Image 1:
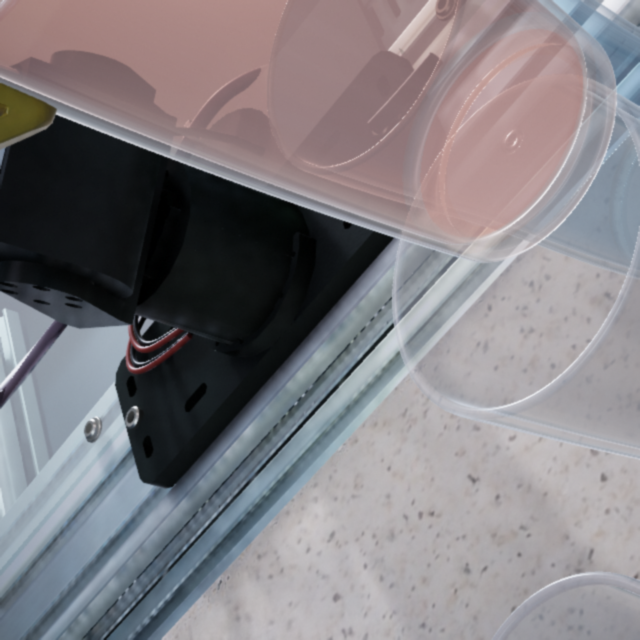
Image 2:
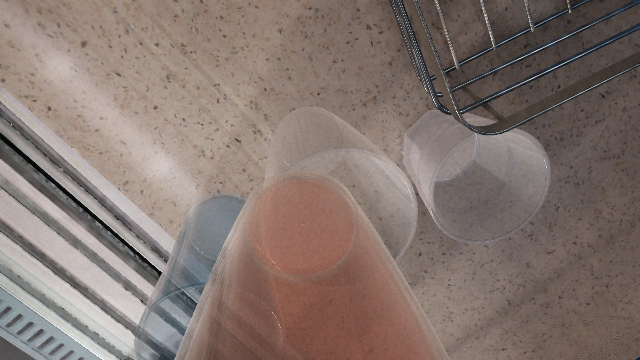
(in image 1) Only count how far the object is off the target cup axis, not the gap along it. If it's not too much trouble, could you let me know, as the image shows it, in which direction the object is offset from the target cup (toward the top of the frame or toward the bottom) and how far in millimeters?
Toward the top of the frame, 21 mm

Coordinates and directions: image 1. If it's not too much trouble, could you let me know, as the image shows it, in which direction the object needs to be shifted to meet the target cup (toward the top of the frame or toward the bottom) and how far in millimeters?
Toward the bottom of the frame, 21 mm

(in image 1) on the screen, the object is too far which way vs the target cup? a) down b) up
b

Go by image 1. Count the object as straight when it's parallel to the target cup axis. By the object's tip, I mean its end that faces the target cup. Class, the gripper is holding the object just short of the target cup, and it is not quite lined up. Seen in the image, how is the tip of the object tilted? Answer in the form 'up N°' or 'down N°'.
down 4°

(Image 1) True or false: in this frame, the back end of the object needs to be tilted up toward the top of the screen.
False
